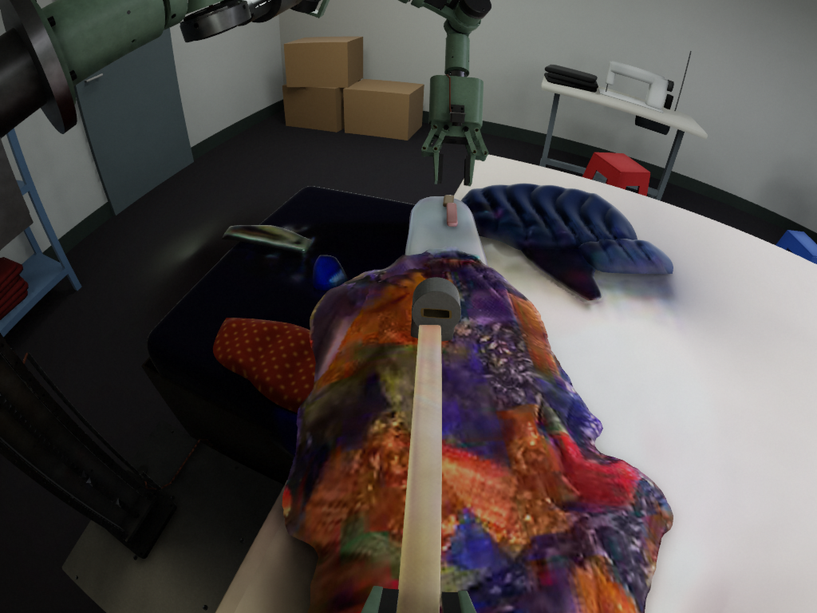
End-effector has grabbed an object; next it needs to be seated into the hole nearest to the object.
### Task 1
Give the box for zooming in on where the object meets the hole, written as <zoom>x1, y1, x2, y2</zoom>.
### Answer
<zoom>400, 290, 500, 390</zoom>
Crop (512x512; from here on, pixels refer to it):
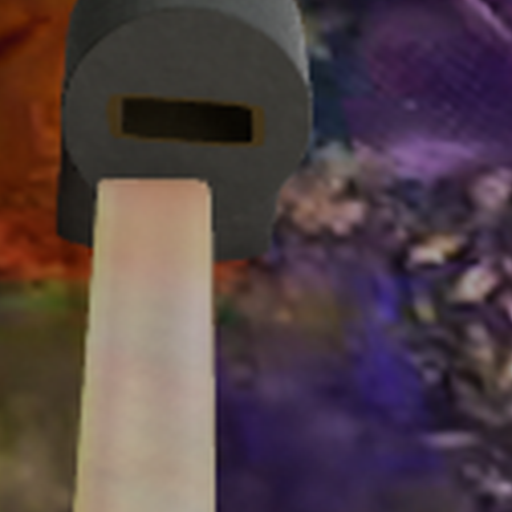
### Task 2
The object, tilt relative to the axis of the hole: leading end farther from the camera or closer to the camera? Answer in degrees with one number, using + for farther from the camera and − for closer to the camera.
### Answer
-1
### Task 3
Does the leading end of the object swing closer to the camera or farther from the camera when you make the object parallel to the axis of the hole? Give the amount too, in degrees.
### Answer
Farther, 1 deg
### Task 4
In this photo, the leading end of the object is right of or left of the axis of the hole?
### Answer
Left
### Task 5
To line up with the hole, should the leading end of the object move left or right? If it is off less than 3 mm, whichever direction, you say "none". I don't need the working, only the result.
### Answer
Right
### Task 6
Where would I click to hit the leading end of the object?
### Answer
(155, 183)
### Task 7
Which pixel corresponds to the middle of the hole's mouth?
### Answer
(186, 120)
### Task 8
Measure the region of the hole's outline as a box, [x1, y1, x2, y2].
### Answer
[118, 98, 253, 143]
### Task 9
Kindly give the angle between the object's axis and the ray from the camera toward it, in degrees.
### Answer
32 deg
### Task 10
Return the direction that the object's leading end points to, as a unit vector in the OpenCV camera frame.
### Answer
[0.06, -0.49, 0.87]
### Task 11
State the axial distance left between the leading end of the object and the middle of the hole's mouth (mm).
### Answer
26.7 mm
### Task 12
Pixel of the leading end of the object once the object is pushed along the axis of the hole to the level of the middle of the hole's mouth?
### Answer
(155, 113)
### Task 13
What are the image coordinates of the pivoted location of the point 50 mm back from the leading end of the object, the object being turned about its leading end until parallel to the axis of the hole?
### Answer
(153, 339)
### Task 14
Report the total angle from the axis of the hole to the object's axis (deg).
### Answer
1 deg
